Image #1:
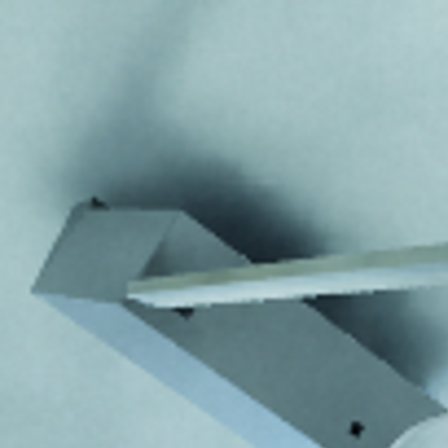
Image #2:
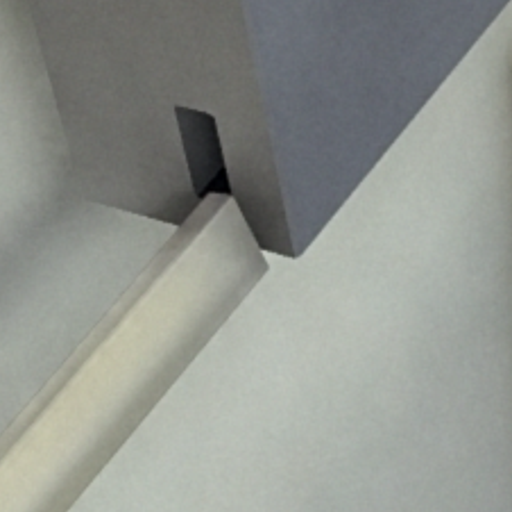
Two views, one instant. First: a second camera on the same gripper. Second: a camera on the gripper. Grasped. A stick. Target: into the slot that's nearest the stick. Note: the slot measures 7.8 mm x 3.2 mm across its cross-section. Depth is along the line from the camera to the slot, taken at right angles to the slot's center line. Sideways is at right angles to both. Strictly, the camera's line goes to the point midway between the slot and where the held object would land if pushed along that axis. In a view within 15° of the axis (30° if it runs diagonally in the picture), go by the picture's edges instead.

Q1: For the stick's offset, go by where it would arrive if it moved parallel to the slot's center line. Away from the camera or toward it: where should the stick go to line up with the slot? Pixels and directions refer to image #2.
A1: Toward it
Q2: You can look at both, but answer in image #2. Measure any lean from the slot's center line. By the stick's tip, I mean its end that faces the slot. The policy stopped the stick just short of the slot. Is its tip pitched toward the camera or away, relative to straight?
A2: Its tip is pitched toward the camera.
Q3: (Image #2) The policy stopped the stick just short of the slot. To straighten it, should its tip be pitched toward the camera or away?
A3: Its tip should be pitched away from the camera.
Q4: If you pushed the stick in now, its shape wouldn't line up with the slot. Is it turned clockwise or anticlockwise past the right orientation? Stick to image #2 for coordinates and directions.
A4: It's turned anticlockwise past it.
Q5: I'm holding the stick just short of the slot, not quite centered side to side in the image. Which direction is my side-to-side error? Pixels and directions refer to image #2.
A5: Rightward.
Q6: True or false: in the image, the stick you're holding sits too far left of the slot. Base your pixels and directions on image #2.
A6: False
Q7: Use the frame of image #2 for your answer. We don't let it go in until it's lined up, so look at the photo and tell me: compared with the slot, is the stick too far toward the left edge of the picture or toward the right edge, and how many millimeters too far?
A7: Toward the right edge, 4.9 mm
